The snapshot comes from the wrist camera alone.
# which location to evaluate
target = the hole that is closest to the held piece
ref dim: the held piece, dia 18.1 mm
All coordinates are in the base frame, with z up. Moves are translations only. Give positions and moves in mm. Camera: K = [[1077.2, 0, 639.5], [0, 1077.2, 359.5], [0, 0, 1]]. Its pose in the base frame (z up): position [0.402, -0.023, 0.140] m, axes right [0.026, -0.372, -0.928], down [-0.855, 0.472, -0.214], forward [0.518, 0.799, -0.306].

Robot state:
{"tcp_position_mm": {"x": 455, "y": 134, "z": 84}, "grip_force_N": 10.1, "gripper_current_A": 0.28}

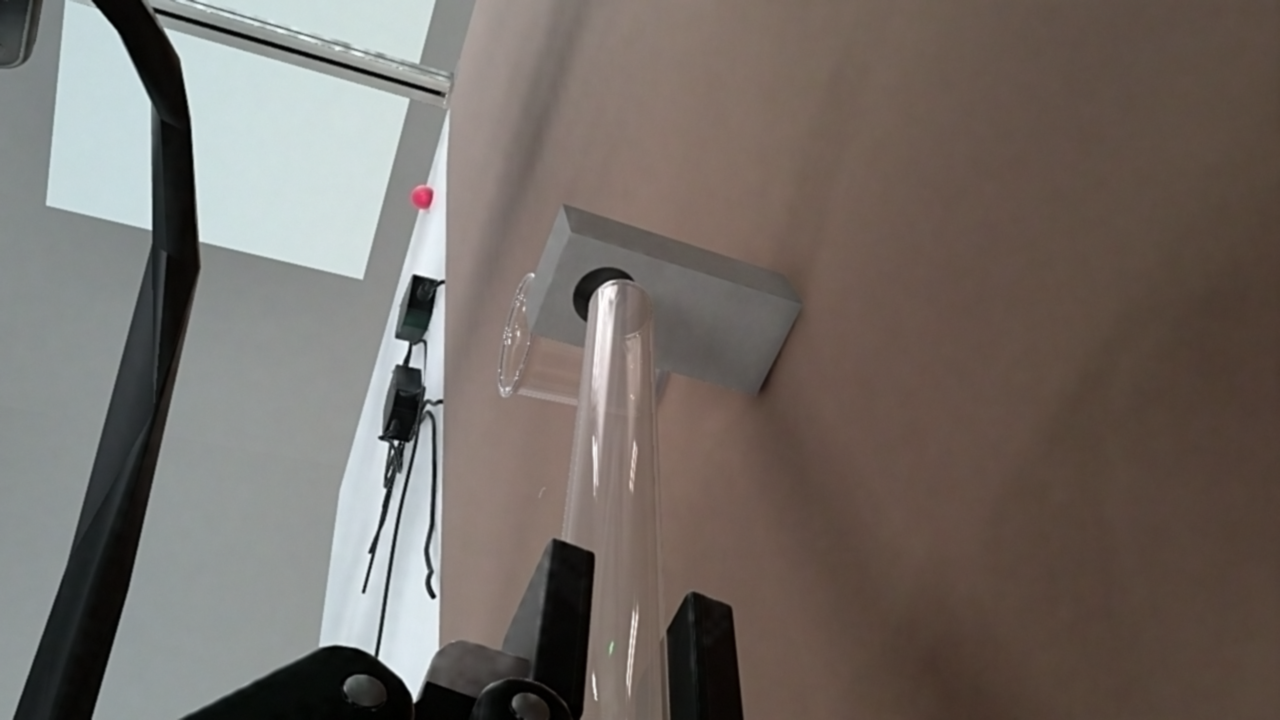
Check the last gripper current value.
0.28 A
